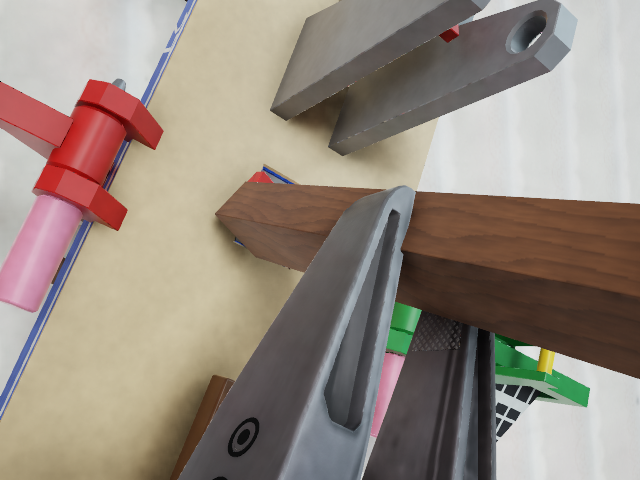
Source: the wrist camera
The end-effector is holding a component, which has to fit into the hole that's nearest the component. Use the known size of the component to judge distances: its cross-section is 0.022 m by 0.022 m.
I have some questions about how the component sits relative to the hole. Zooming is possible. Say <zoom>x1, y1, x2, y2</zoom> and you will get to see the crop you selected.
<zoom>80, 100, 330, 350</zoom>
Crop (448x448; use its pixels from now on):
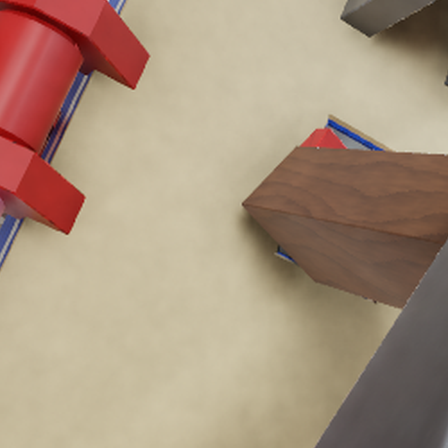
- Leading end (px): (313, 202)
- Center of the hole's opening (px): (353, 209)
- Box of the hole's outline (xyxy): [276, 115, 423, 302]
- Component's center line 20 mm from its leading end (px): (358, 209)
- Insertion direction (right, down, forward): [-0.54, 0.09, 0.84]
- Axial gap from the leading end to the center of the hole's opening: 6.1 mm
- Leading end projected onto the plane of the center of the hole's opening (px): (299, 206)
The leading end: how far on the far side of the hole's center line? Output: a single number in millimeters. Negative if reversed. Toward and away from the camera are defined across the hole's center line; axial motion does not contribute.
-11.8
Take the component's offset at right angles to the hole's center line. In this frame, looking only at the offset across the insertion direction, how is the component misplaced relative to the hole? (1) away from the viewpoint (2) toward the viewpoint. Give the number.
2
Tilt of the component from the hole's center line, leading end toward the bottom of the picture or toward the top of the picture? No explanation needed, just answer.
Up
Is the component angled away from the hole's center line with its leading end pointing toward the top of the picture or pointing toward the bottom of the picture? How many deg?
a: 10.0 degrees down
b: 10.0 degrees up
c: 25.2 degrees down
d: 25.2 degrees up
b
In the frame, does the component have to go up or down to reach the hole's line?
It has to go down in the frame.
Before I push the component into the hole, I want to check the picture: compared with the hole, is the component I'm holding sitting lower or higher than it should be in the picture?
higher
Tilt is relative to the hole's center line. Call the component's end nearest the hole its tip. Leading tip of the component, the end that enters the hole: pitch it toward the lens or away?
Toward the lens
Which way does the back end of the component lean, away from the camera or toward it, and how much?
Toward the camera, 5.1 degrees.
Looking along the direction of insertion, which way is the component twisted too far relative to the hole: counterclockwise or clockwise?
clockwise
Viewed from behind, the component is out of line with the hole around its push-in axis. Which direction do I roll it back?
Counterclockwise
